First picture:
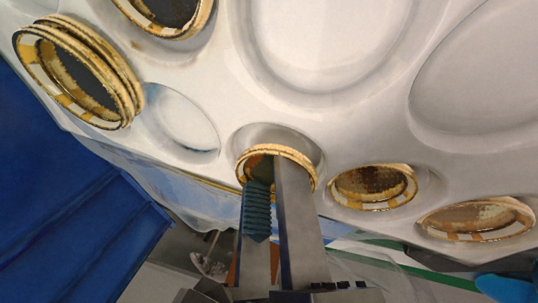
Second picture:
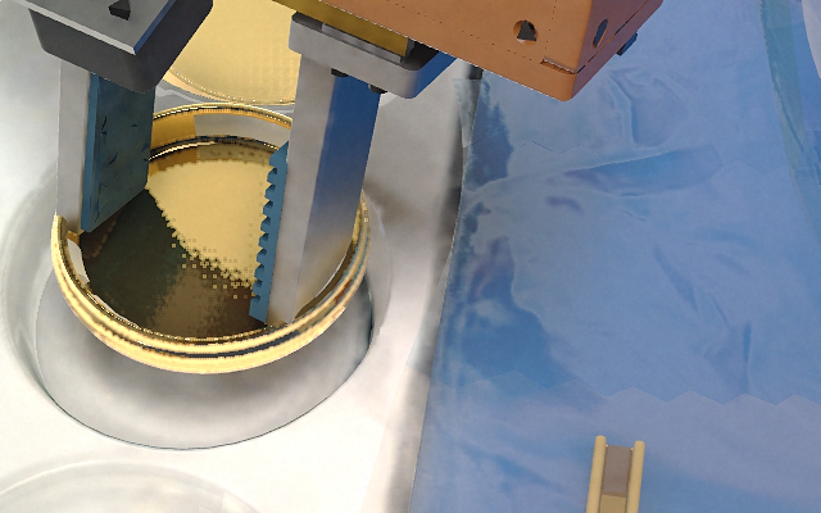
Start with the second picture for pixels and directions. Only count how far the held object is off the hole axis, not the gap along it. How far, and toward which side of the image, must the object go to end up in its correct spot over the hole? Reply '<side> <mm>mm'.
left 4.6mm
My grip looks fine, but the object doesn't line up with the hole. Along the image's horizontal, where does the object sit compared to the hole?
To the right of it.
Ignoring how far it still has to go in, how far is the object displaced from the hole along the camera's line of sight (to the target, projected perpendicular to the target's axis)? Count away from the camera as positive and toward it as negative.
+3.1 mm
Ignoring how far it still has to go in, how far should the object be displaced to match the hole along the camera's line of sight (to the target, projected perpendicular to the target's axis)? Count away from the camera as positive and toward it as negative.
-3.1 mm
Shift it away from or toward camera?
Toward
